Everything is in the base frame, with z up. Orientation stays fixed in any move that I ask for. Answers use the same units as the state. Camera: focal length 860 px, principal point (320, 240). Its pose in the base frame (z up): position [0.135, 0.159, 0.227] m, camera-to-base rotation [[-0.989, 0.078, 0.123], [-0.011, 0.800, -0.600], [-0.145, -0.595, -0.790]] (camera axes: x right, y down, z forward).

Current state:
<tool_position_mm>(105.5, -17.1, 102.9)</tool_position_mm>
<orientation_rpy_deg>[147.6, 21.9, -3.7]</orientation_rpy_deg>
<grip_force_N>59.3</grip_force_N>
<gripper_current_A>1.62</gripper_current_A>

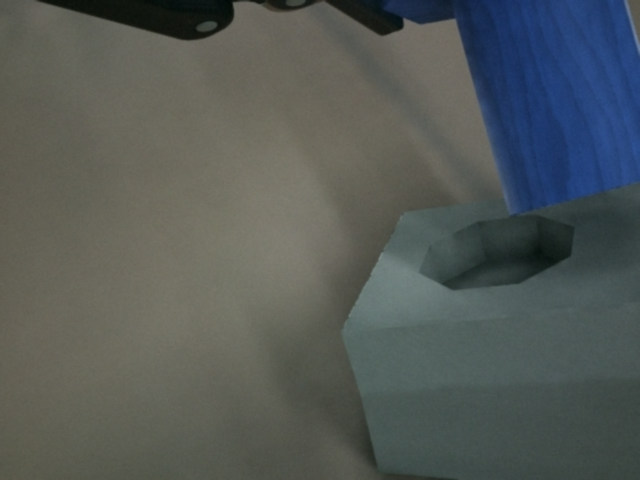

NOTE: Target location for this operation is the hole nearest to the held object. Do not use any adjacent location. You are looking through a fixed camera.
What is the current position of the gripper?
(105.5, -17.1, 102.9)

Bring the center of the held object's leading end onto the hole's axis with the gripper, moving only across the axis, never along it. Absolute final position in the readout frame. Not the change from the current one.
(127.9, -18.6, 97.9)

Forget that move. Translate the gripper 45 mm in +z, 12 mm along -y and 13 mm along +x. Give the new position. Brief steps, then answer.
Now at (105.5, -17.1, 102.9)
Move by (13.0, -12.0, 45.0)
x: 105.5 + 13.0 = 118.5
y: -17.1 - 12.0 = -29.1
z: 102.9 + 45.0 = 147.9
Answer: (118.5, -29.1, 147.9)
